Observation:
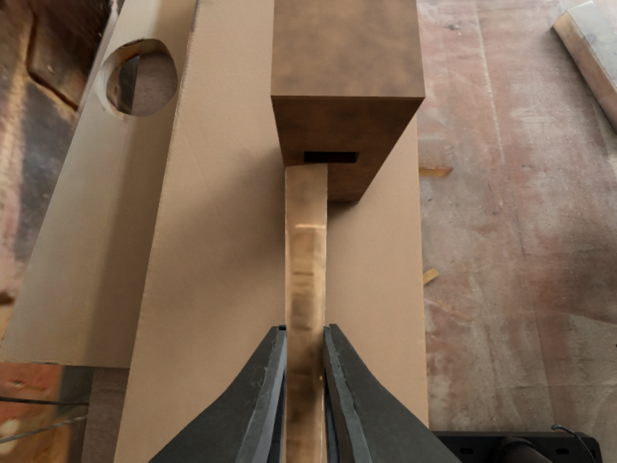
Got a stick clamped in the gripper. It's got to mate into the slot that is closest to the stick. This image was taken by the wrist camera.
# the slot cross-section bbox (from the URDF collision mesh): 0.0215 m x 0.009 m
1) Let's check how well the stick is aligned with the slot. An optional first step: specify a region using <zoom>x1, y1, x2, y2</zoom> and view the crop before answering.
<zoom>230, 110, 410, 290</zoom>
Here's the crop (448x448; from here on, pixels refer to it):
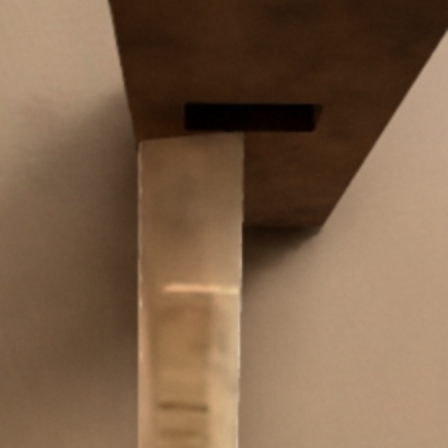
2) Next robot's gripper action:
Swing the stick's back end 6° towards the camera, pivoting on its leading end. Move the stick 9.1 mm right. Then guide it straight in.
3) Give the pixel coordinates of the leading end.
[193, 134]
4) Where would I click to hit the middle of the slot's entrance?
[251, 118]
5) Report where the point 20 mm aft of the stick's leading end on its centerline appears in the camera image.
[193, 259]
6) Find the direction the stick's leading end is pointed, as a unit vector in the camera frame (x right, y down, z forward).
[-0.01, -1.00, 0.10]
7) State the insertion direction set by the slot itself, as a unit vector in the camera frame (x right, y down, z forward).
[0.01, -0.98, 0.20]
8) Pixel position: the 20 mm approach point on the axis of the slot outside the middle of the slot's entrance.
[252, 240]
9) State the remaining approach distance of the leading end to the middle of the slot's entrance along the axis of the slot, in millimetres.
2.2 mm
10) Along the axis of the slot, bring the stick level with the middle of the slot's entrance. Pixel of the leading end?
[193, 122]
